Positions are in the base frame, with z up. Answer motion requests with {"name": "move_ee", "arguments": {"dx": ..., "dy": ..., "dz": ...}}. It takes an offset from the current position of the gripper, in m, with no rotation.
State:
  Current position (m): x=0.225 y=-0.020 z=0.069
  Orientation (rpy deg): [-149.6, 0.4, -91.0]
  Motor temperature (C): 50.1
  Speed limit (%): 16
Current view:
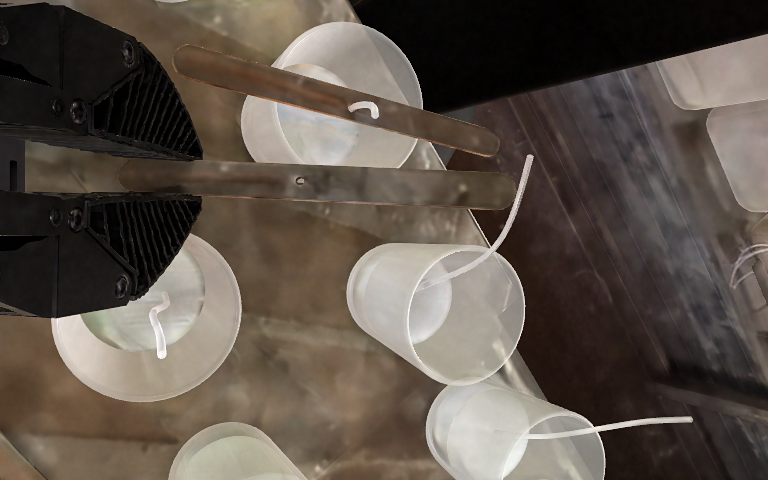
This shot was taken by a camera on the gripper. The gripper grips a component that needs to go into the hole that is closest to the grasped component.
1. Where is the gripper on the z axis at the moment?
0.069 m
